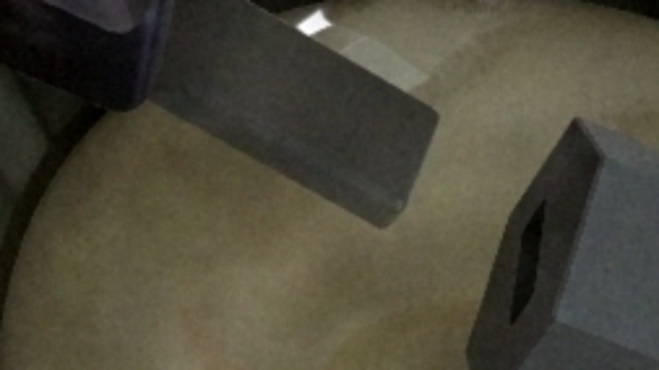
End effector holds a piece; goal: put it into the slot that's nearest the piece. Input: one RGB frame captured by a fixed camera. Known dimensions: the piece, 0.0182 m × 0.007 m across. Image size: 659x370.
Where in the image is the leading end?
[415, 172]
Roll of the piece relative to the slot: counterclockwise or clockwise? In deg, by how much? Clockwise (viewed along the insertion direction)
clockwise, 7°
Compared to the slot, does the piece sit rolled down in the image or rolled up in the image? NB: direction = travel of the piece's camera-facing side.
down
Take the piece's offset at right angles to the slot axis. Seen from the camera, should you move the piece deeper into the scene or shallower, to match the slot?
Deeper
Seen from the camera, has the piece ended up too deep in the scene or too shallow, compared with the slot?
Too shallow
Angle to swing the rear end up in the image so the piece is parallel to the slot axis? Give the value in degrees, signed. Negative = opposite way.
-8
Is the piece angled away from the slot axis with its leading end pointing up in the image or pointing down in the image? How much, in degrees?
down, 8°
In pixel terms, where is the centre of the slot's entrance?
[527, 261]
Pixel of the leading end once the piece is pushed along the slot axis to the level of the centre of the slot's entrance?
[552, 227]
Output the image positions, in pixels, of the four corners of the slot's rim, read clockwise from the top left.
[546, 194], [533, 295], [508, 330], [522, 230]
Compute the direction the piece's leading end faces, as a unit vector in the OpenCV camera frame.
[0.86, 0.47, 0.20]
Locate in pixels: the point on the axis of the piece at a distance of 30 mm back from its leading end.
[211, 57]
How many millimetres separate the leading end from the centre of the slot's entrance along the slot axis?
19.5 mm
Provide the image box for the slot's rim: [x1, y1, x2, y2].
[508, 194, 546, 330]
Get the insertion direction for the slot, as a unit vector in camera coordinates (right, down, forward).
[0.92, 0.35, 0.18]
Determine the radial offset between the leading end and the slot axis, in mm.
7.5 mm
